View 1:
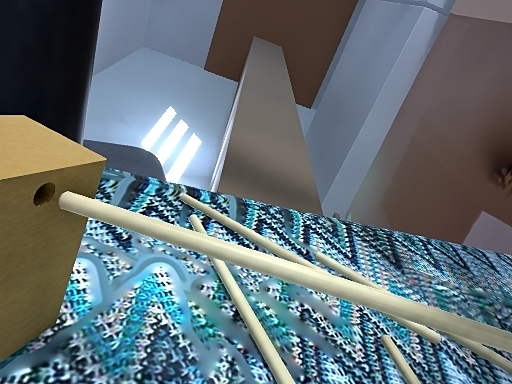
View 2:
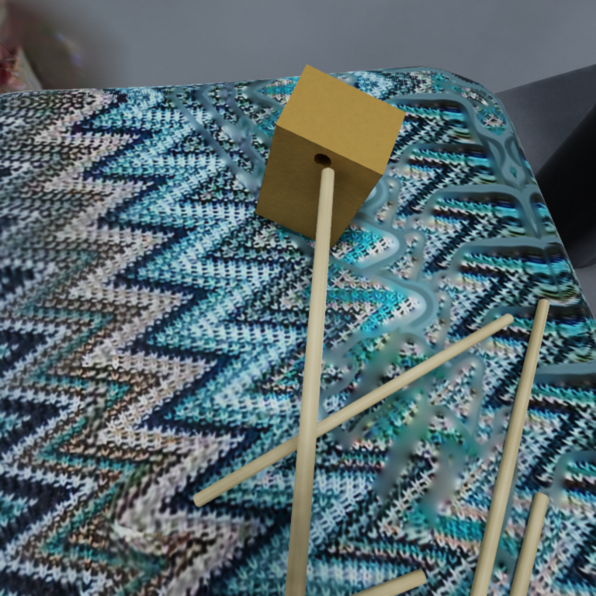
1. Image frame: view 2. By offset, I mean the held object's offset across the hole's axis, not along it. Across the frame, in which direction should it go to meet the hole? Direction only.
left
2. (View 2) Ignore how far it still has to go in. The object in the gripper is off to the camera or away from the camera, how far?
Away from the camera, 1 mm.
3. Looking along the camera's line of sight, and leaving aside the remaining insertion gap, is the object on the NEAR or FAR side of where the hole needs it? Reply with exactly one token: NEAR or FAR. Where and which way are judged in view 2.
FAR
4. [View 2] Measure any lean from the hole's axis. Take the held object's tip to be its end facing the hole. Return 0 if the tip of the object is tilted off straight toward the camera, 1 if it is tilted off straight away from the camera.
1
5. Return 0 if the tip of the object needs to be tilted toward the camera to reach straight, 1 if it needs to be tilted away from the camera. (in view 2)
0
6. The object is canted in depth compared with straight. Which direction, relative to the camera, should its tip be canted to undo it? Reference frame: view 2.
Toward the camera
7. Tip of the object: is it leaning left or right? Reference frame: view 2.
Left.
